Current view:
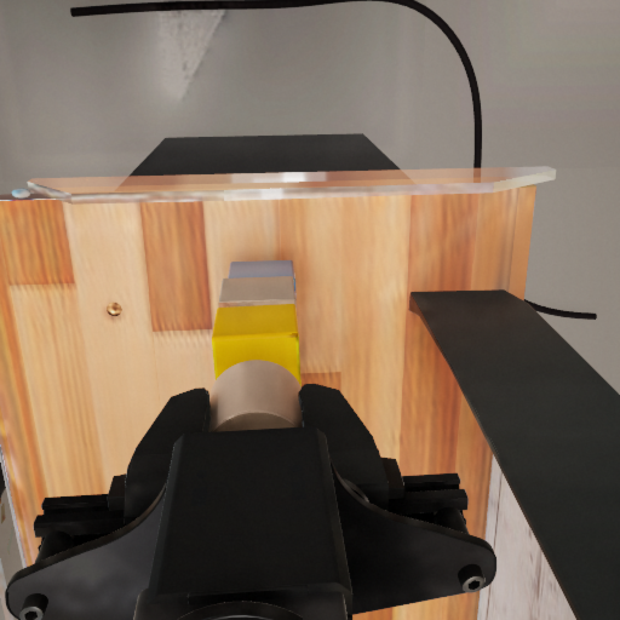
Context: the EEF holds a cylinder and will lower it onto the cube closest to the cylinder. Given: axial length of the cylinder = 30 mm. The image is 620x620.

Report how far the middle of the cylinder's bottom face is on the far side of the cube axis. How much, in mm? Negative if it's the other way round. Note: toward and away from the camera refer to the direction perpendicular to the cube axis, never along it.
-3.2
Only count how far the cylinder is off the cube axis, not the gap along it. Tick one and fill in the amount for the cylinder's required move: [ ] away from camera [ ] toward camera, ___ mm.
Away from camera, 3.2 mm
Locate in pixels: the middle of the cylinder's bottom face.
[256, 401]
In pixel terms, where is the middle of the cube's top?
[257, 373]
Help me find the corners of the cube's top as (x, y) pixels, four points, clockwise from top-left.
[210, 338], [299, 333], [302, 407], [217, 412]
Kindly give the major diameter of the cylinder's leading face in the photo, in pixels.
95
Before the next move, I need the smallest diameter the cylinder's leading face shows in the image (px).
82
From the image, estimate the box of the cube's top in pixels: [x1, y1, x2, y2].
[210, 333, 302, 412]
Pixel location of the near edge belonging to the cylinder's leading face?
[257, 358]
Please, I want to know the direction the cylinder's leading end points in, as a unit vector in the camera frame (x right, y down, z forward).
[-0.07, -0.38, 0.92]
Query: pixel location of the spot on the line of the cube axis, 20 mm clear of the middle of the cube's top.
[257, 402]
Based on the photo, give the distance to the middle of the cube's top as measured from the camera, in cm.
23.8 cm
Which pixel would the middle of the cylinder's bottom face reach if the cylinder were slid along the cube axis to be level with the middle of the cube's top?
[257, 365]
